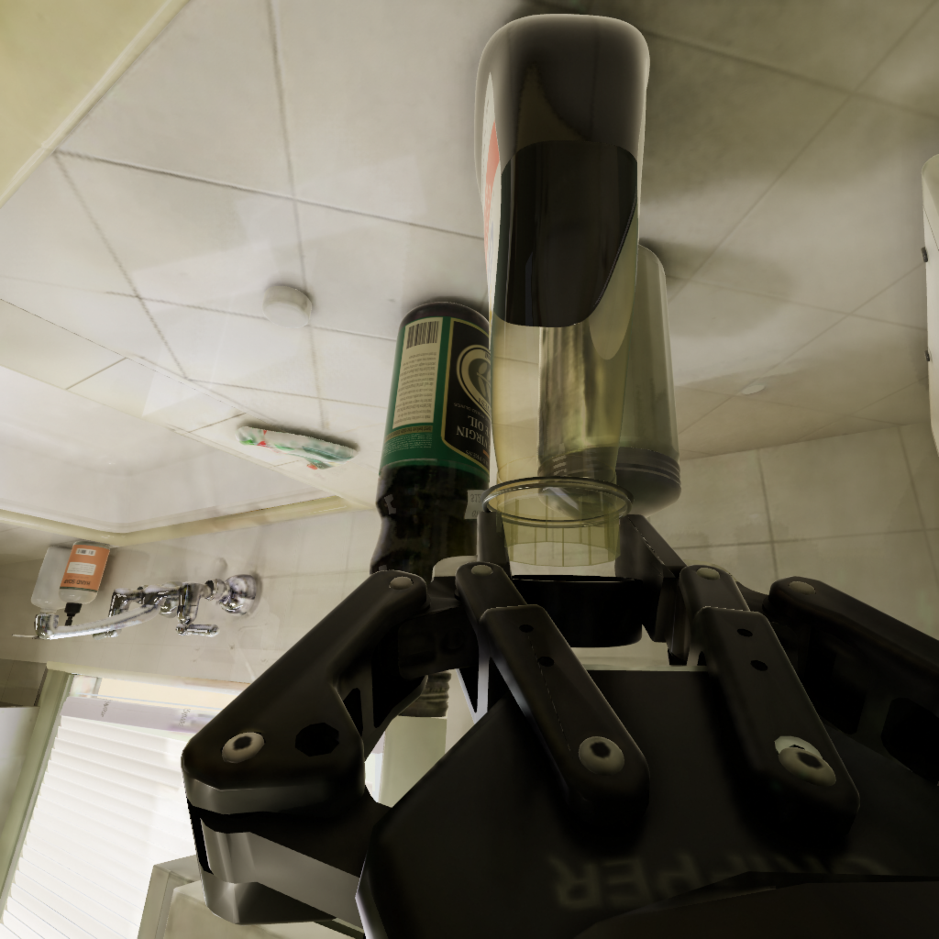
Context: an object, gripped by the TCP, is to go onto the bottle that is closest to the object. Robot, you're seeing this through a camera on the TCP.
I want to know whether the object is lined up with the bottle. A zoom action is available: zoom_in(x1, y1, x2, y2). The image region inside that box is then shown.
zoom_in(410, 450, 710, 750)
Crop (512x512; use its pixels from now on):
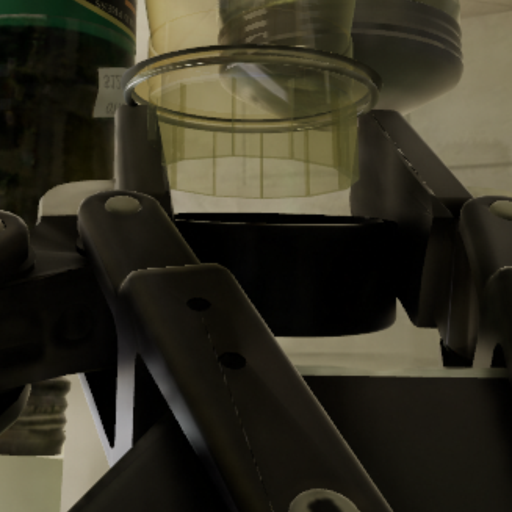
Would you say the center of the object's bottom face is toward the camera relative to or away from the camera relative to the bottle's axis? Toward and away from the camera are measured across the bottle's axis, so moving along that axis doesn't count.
away
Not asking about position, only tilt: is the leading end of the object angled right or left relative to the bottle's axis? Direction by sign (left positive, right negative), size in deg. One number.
0
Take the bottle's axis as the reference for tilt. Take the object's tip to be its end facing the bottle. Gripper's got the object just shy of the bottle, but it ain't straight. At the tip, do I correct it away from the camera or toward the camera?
Away
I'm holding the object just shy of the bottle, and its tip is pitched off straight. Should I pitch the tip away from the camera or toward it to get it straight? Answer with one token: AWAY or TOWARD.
AWAY
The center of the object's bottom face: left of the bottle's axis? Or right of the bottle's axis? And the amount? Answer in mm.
3.3 mm right
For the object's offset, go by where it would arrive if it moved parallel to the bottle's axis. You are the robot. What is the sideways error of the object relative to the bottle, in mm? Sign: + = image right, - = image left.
+3.3 mm
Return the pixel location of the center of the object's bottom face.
(269, 217)
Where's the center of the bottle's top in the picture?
(248, 179)
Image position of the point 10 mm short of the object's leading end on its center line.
(269, 279)
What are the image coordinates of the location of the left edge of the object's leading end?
(147, 213)
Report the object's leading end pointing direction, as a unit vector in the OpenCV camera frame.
[0.02, -0.99, 0.15]
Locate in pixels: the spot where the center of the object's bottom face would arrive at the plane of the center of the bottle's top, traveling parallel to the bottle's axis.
(269, 185)
